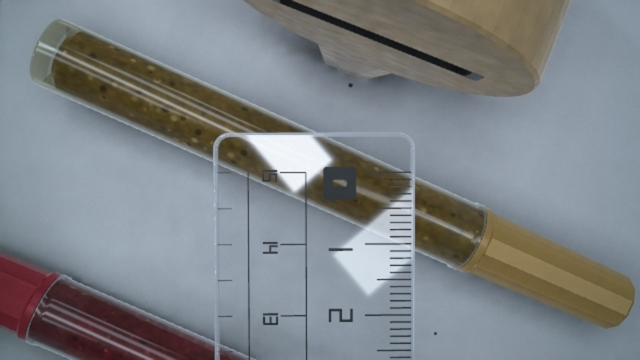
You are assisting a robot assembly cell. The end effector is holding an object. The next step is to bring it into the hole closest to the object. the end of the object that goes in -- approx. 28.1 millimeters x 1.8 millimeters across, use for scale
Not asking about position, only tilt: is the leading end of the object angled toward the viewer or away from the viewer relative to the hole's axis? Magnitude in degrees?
toward, 1°
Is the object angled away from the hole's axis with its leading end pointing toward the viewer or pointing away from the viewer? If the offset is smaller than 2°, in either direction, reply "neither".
neither
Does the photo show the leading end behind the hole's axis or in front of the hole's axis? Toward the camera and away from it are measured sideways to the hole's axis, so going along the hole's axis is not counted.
in front
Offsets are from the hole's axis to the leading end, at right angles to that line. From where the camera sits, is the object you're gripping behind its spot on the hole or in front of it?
In front
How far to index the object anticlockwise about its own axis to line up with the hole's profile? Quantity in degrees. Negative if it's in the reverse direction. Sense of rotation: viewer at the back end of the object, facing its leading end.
-3
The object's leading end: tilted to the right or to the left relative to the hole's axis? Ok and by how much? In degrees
left, 21°
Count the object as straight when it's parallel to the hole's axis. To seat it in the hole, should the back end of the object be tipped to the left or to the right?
left
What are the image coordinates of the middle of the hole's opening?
(375, 37)
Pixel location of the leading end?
(314, 132)
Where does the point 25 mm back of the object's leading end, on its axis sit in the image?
(314, 310)
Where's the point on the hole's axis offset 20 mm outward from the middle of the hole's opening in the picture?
(328, 160)
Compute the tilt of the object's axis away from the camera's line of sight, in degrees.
88°
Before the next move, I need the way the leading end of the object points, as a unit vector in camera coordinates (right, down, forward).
[0.00, -1.00, -0.03]
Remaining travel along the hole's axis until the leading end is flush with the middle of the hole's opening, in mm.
17 mm
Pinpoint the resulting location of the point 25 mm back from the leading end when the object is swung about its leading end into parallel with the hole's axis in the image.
(251, 299)
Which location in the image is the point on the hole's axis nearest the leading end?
(335, 143)
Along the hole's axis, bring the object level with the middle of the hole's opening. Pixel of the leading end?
(357, 16)
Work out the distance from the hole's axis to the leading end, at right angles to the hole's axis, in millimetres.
9 mm
